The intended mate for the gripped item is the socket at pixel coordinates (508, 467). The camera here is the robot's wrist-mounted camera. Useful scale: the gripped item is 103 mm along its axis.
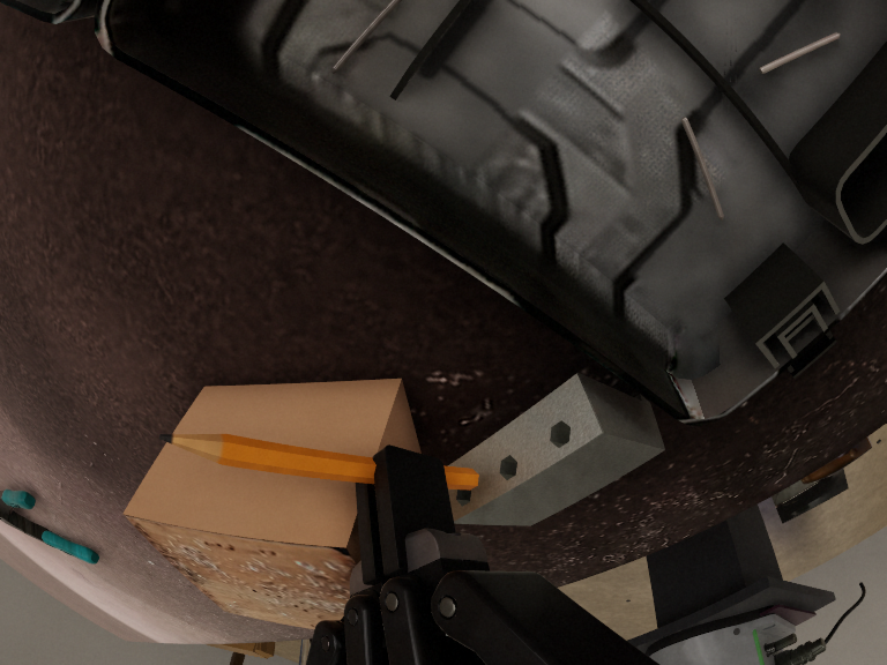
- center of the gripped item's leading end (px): [471, 479]
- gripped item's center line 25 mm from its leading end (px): [417, 475]
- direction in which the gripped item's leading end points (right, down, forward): [0.73, 0.27, 0.63]
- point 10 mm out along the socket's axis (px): [488, 464]
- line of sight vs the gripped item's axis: 43°
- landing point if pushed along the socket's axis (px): [485, 481]
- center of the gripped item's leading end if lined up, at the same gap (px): [494, 465]

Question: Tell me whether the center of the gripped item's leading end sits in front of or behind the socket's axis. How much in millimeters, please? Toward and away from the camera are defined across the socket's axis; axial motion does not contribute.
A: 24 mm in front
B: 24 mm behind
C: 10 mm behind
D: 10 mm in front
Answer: C

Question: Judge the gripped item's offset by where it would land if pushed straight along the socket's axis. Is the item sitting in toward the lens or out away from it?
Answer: out

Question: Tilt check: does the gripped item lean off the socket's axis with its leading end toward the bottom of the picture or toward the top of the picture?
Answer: up

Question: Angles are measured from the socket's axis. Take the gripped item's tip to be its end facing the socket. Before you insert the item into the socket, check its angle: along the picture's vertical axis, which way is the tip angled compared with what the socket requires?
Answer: Up

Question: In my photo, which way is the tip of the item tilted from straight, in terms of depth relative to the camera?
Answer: Away from the camera

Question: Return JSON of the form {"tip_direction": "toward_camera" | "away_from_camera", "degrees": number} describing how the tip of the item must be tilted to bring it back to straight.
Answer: {"tip_direction": "toward_camera", "degrees": 4}
